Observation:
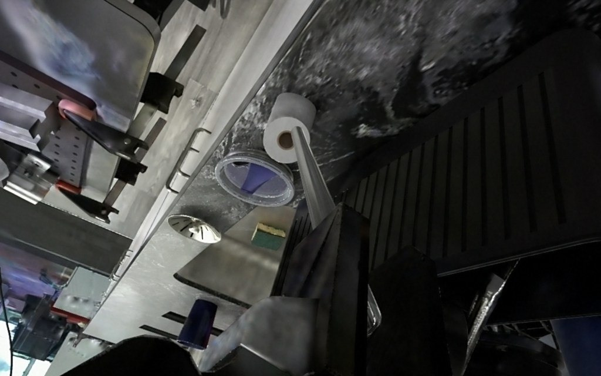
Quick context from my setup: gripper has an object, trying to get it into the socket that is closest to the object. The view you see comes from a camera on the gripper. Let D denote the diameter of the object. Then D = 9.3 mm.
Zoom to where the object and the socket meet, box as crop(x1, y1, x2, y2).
crop(250, 90, 350, 190)
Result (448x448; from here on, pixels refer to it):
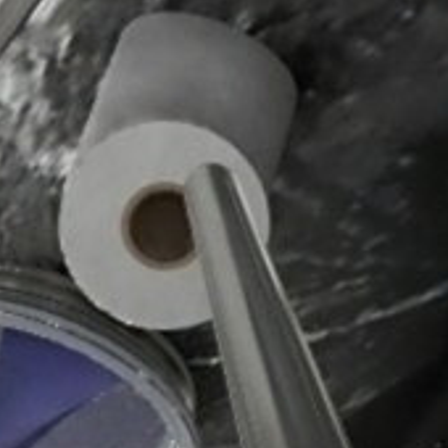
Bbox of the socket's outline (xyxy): [128, 190, 201, 262]
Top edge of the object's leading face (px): (211, 162)
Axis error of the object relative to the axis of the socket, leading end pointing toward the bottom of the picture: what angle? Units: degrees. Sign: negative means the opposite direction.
-2
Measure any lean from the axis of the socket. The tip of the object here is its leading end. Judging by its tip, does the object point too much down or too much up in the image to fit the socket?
up
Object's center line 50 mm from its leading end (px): (232, 253)
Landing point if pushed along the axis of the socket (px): (208, 183)
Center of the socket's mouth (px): (165, 226)
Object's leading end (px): (211, 191)
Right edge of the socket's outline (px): (201, 226)
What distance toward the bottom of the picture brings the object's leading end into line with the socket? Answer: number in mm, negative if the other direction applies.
7.2
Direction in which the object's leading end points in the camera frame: [-0.06, -0.31, 0.95]
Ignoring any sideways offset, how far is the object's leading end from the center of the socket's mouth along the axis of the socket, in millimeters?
Unclear from nearly end-on: probably 0 to 23 mm. A side view would settle it.
